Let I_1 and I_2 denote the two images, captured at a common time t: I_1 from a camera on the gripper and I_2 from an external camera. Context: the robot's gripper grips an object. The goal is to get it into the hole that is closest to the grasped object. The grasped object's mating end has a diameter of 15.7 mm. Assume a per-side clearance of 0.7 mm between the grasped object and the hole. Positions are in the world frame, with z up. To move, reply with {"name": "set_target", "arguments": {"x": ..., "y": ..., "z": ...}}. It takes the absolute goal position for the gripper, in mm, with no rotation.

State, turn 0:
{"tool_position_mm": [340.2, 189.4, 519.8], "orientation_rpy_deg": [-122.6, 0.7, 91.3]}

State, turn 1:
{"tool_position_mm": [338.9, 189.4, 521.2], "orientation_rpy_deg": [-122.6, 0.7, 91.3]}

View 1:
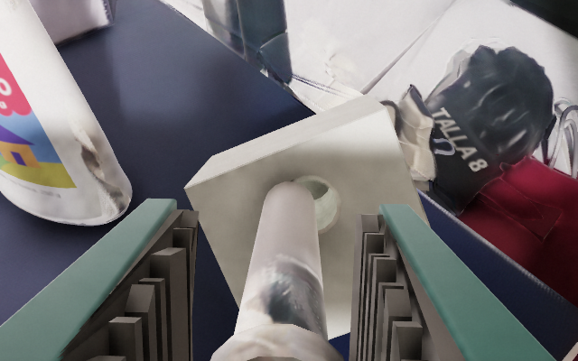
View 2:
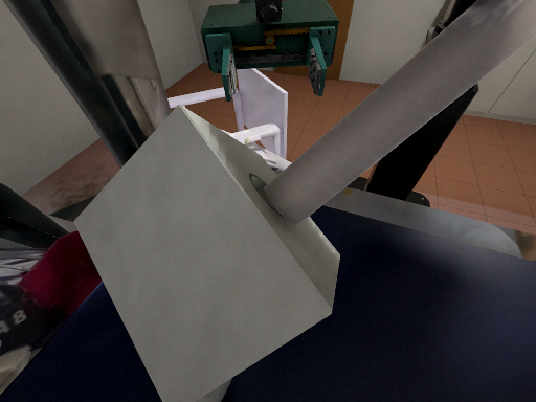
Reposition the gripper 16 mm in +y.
{"name": "set_target", "arguments": {"x": 338.9, "y": 205.4, "z": 521.2}}
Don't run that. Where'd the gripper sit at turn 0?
[340.2, 189.4, 519.8]
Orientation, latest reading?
[-122.6, 0.7, 91.3]
